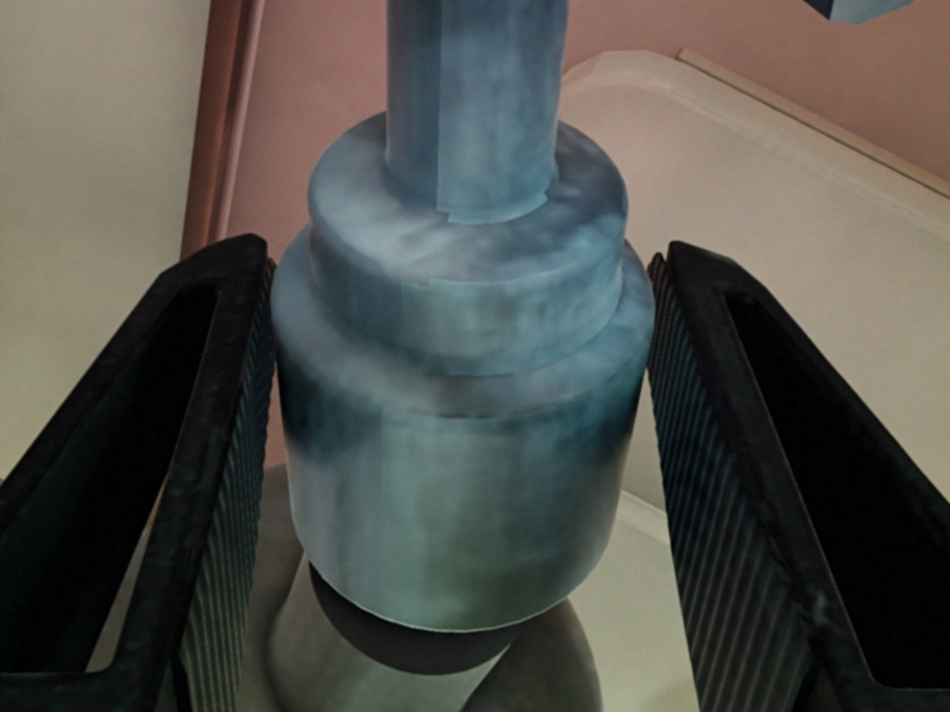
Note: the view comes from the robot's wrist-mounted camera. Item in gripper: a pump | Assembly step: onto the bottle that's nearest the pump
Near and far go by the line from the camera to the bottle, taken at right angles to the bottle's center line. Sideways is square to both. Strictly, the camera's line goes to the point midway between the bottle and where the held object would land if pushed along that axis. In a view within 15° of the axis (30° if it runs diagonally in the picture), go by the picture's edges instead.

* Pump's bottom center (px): (453, 497)
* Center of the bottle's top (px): (424, 561)
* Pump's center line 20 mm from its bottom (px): (461, 339)
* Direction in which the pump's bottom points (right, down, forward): [-0.04, 0.72, 0.70]
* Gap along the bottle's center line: 14 mm
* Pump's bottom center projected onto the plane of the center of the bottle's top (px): (419, 560)
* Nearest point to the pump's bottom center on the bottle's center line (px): (459, 499)
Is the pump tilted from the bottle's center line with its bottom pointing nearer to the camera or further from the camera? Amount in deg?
4.3 deg nearer
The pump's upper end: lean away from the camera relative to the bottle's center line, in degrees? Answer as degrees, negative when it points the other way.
4.3
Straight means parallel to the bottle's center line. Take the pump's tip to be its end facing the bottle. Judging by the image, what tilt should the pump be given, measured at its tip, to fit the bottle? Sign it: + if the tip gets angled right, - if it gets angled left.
-16.1°
